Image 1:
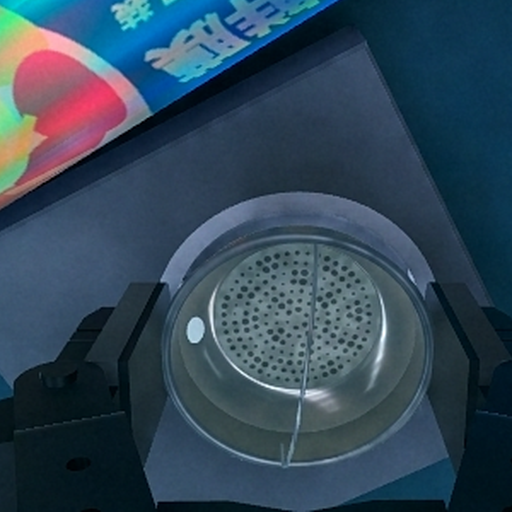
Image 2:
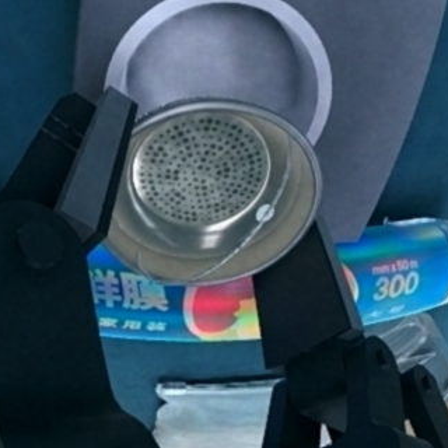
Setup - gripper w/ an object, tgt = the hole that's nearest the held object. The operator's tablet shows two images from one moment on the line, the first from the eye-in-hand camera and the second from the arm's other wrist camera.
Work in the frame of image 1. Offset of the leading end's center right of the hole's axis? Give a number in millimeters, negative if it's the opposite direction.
-0.1
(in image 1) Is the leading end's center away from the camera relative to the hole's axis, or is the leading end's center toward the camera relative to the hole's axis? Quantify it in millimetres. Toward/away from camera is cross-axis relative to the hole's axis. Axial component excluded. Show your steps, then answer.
Image 1: leading end at (297, 318), hole at (297, 326)
Image 2: leading end at (201, 173), hole at (222, 104)
Let g be the gap along the axis, d the offset away from image 1's camera, and s the offset to the right in image 1
s ≈ -0.1 mm
In image 1 it looks -1.7 mm out along the axis: 0.5 g + 0.87 d = -1.7
In image 2 it looks 14.5 mm out along the axis: 0.41 g - 0.54 d - 0.73 s = 14.5
Solving: g = 18.6 mm, d = -12.6 mm
So: Toward, 12.6 mm
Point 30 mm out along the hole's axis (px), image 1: (302, 404)
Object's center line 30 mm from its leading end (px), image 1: (299, 408)
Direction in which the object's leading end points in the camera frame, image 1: [-0.02, -0.37, 0.93]
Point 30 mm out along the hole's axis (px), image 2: (241, 160)
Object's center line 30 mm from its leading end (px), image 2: (218, 261)
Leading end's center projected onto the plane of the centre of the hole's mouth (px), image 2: (196, 138)
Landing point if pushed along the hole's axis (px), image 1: (294, 277)
